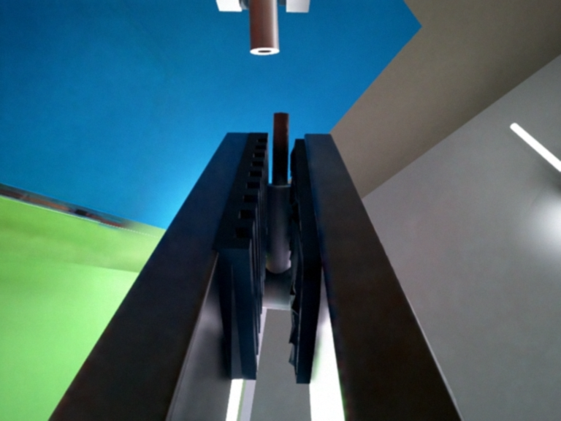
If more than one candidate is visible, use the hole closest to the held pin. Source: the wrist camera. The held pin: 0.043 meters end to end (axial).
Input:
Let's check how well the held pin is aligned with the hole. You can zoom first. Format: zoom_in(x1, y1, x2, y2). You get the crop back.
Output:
zoom_in(150, 0, 490, 340)
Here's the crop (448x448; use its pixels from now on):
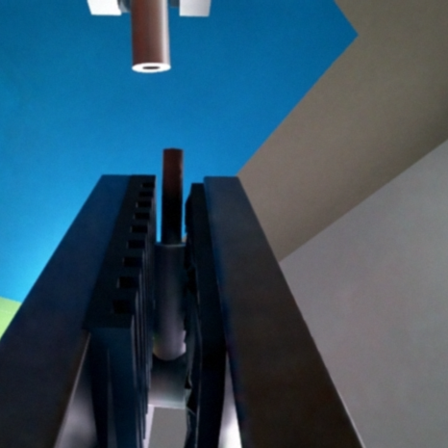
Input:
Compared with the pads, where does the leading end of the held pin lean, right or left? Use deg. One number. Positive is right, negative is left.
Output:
0
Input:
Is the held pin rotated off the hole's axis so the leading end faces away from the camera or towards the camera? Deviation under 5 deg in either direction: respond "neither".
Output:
neither
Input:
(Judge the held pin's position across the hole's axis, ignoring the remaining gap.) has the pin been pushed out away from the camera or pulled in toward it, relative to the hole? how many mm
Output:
pulled in toward the camera, 10.4 mm
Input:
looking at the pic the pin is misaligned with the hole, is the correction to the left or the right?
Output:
to the left
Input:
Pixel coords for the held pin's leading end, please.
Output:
(173, 147)
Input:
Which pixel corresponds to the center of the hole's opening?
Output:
(151, 67)
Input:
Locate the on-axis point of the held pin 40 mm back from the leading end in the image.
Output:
(168, 387)
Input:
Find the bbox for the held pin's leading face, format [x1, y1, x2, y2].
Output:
[162, 146, 183, 148]
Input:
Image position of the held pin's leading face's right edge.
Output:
(183, 147)
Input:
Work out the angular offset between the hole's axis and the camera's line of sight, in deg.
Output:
76 deg
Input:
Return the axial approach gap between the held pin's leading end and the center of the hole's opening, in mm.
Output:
13.8 mm
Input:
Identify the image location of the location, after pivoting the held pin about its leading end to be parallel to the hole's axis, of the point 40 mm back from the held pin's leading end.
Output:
(169, 386)
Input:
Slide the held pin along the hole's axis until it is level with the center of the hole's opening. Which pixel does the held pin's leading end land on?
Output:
(174, 49)
